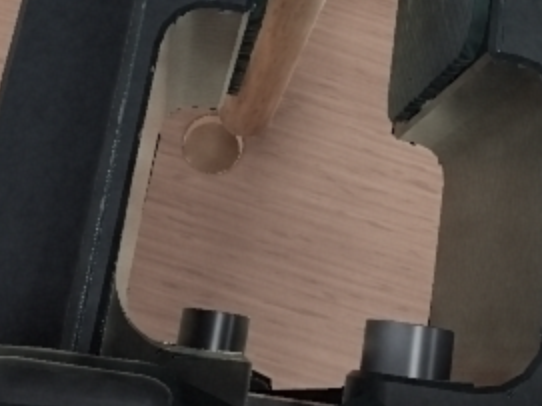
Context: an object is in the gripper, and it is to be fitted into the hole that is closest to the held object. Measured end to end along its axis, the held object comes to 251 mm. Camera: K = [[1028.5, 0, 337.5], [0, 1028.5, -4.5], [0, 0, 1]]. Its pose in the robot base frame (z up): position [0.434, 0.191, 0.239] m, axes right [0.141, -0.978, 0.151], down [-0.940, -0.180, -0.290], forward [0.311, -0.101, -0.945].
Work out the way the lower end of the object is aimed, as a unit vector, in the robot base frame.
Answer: [-0.08, 0.01, -1.00]
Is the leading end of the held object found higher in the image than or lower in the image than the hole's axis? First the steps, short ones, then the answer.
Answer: Lower end at (245, 110), hole at (213, 143)
Gap along the axis ≈ 1.5 mm
Pushed straight in, it lands at (244, 112)
Its miss has a component of 32.3 px up in the image
Scale that way ≈ 4.6 px/mm
Offset = 32.3 / 4.6 = 7.0 mm
Answer: Higher
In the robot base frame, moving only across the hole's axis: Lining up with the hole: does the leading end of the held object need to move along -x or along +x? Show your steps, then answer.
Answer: Move right ≈ -6.6 mm, along [0.14, -0.99, 0.00]
Move down in the image ≈ 7.0 mm, along [-0.99, -0.14, 0.00]
x: -6.6 × 0.14 + 7.0 × -0.99 = -7.9 mm
Answer: -x
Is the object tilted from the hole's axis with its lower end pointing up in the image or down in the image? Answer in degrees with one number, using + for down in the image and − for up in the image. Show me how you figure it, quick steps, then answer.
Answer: Lower end at (245, 110)
50 mm back along its center line: (271, 35)
If it were straight, that would be at (264, 56)
The difference has a component of 22.1 px up in the image
At about 5.67 px/mm, that's 22.1 / 5.67 = 3.9 mm
Its back end leans asin(3.9 / 50) = 4° that way, so its lower end points down in the image
Answer: 4
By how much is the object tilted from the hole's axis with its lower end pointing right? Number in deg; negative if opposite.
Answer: -1
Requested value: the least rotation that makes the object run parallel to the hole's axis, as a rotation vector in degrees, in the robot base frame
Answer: [-1, -5, 0]
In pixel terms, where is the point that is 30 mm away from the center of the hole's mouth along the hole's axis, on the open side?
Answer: (218, 118)
